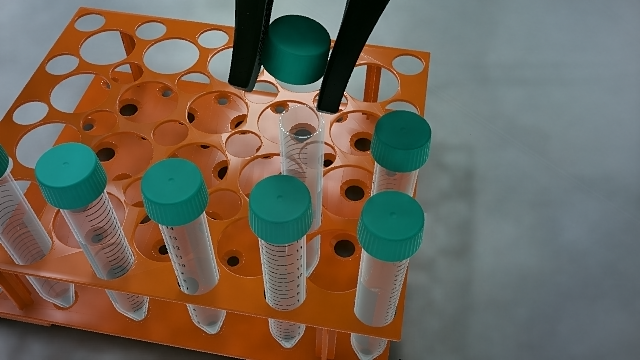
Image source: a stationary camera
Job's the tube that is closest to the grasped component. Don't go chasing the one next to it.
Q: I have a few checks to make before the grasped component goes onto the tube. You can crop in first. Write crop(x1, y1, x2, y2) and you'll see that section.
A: crop(200, 0, 380, 180)
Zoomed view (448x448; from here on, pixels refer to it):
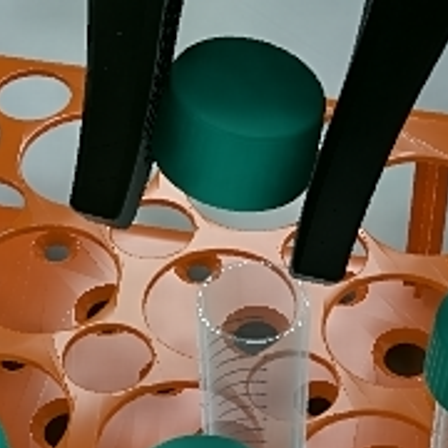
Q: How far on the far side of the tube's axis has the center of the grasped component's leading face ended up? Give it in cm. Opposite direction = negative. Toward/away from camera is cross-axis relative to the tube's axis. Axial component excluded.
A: 0.06
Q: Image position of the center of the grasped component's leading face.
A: (233, 154)
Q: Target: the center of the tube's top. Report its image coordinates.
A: (253, 301)
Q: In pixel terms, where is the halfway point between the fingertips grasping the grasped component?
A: (206, 251)
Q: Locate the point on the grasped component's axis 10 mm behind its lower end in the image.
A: (247, 94)
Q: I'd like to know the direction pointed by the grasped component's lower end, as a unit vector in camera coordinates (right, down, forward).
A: [-0.21, 0.59, 0.78]
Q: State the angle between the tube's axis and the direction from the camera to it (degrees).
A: 43°
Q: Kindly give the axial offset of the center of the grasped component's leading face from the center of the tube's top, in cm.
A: 2.69 cm
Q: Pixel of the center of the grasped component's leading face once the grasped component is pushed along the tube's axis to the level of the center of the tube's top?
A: (235, 298)
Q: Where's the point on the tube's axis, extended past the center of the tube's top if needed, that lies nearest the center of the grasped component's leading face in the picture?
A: (252, 157)
